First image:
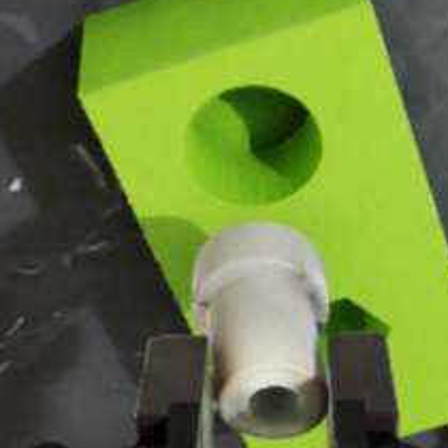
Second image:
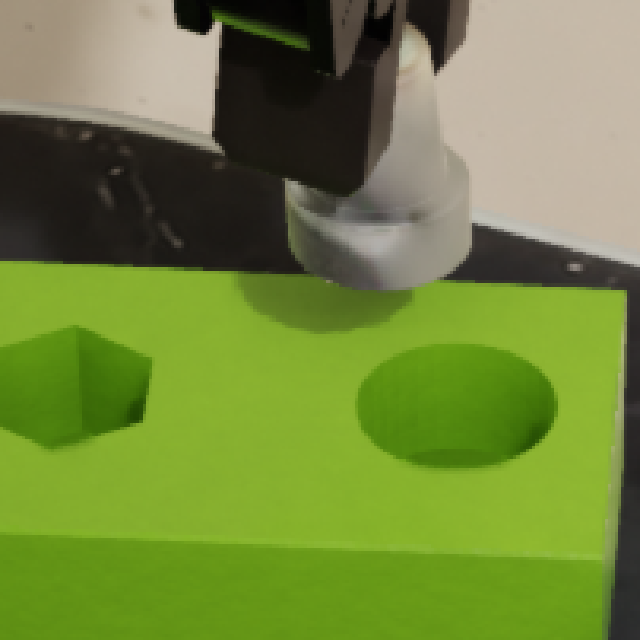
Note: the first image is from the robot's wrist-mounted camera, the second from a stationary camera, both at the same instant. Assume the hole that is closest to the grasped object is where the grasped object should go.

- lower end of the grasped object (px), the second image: (380, 241)
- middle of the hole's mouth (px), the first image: (252, 147)
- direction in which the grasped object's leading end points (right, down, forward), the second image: [-0.05, 0.80, 0.60]
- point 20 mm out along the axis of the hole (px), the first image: (260, 220)
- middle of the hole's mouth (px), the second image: (456, 404)
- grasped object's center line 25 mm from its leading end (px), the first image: (257, 389)
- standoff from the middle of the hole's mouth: 20.8 mm
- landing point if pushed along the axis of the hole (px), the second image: (382, 383)

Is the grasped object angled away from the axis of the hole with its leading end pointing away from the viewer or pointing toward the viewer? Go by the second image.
toward

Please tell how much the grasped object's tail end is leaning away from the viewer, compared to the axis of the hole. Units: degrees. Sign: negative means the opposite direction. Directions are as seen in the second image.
4
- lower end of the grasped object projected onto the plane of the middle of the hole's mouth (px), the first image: (251, 195)
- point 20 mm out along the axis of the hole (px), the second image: (455, 268)

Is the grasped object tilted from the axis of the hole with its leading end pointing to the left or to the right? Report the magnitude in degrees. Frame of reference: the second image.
left, 1°
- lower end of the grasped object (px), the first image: (259, 273)

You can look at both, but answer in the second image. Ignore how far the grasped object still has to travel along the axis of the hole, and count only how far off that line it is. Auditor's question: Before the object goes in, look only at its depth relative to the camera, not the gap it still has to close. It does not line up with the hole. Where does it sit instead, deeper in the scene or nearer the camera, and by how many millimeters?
Deeper in the scene, 3.9 mm

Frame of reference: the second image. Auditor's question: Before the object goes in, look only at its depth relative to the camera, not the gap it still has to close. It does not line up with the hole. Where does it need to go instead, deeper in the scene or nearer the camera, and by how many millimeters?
Nearer the camera, 3.9 mm

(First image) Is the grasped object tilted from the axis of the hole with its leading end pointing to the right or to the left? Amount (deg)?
right, 4°

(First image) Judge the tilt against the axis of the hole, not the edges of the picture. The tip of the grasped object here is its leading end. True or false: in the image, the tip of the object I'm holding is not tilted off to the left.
True
